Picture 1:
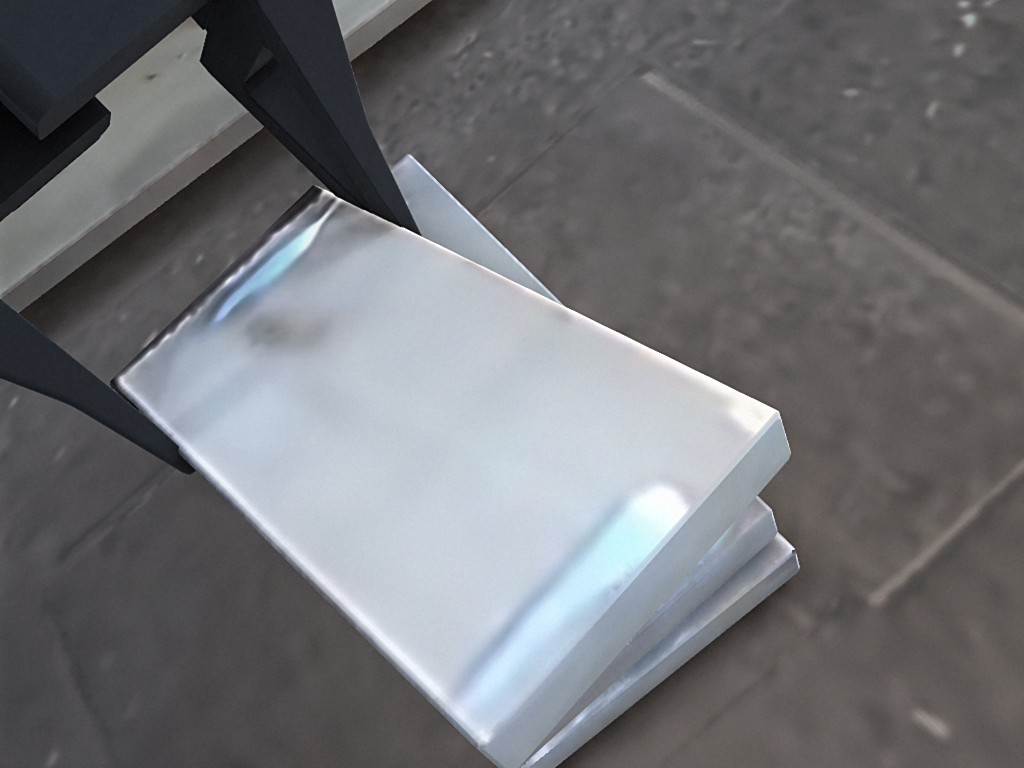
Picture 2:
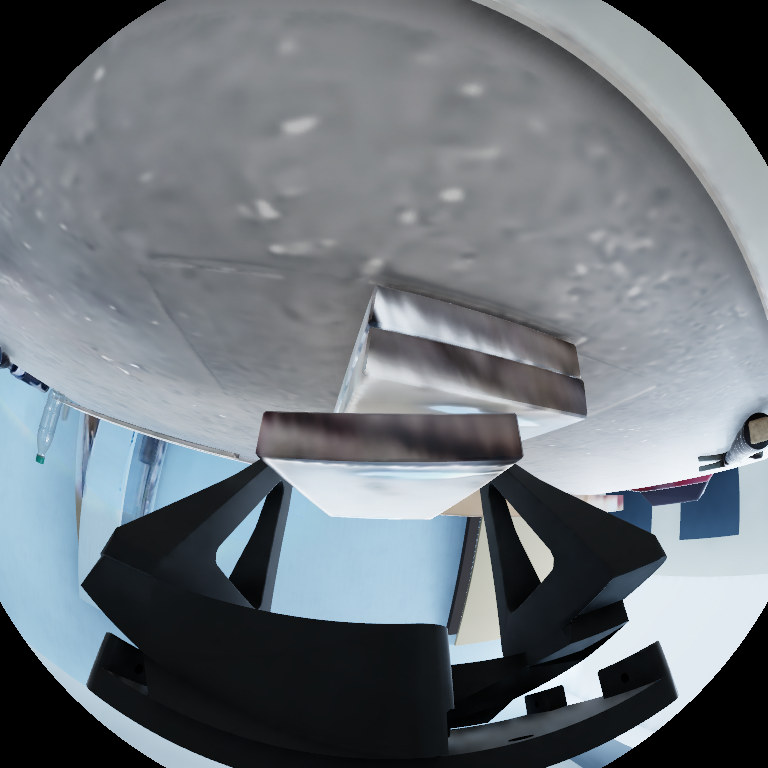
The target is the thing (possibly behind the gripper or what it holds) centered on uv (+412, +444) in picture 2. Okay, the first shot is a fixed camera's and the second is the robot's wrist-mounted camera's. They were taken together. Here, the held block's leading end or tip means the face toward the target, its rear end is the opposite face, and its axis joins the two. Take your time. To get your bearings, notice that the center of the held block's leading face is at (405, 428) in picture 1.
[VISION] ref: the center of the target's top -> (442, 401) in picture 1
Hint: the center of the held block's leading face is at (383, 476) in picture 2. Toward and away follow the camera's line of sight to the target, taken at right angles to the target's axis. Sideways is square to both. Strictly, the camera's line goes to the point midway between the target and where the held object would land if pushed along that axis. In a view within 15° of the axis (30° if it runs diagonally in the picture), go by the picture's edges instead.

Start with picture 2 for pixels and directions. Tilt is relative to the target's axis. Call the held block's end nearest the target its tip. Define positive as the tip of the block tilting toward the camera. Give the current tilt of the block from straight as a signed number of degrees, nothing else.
-9

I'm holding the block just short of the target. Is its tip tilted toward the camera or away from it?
Away from the camera.

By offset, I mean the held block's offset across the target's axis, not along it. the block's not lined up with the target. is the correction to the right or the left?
to the right

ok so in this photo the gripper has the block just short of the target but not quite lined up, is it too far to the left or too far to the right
too far to the left

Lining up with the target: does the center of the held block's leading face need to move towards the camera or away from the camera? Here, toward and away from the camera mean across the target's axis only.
towards

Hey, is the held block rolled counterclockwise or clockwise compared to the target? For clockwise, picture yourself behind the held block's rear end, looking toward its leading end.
counterclockwise
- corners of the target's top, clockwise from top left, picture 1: (200, 320), (409, 150), (780, 515), (492, 763)
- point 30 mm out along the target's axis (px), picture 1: (392, 343)
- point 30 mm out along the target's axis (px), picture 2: (405, 503)
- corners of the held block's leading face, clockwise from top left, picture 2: (260, 405), (516, 412), (431, 500), (330, 498)
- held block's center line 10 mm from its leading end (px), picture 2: (383, 495)
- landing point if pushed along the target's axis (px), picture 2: (387, 444)
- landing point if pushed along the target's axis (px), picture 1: (434, 457)
